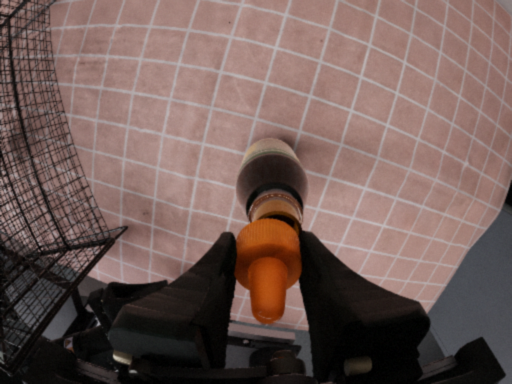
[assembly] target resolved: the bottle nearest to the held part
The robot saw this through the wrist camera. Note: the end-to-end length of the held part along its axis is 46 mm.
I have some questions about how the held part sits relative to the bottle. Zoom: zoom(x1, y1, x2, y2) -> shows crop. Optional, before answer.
zoom(180, 140, 380, 340)
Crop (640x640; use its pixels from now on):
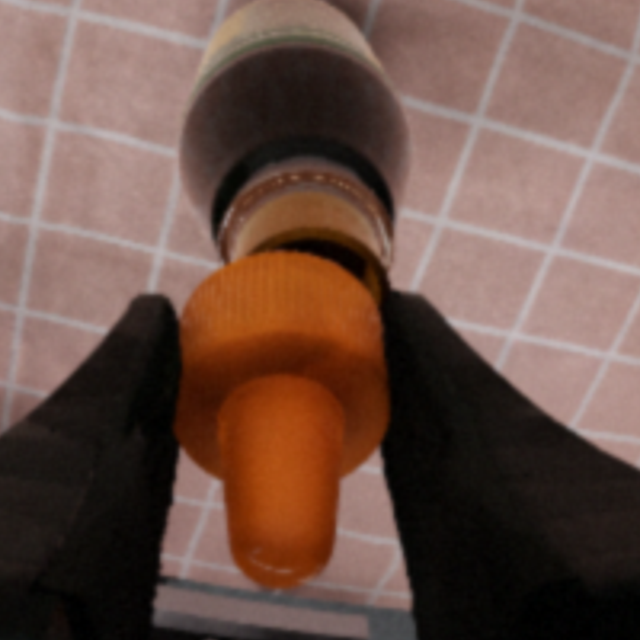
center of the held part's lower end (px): (280, 338)
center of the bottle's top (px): (310, 301)
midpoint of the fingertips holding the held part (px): (280, 344)
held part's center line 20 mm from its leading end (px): (282, 424)
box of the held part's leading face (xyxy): [178, 249, 381, 415]
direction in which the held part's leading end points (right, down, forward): [0.02, -0.38, 0.92]
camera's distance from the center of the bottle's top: 12.3 cm
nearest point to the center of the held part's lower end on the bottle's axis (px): (311, 312)
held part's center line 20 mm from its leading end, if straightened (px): (281, 418)
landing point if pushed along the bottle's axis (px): (279, 327)

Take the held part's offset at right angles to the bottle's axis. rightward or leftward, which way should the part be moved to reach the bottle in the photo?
rightward

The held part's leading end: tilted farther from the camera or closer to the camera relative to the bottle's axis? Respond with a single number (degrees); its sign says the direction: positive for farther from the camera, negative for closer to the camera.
-3

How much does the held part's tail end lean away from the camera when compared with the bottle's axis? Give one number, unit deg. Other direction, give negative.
3

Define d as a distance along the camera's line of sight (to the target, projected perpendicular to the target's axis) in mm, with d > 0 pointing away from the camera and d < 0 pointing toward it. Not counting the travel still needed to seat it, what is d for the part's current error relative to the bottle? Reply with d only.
4

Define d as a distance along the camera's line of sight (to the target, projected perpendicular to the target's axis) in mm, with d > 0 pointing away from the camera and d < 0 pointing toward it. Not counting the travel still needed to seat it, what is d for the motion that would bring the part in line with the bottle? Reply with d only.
-4
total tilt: 3°
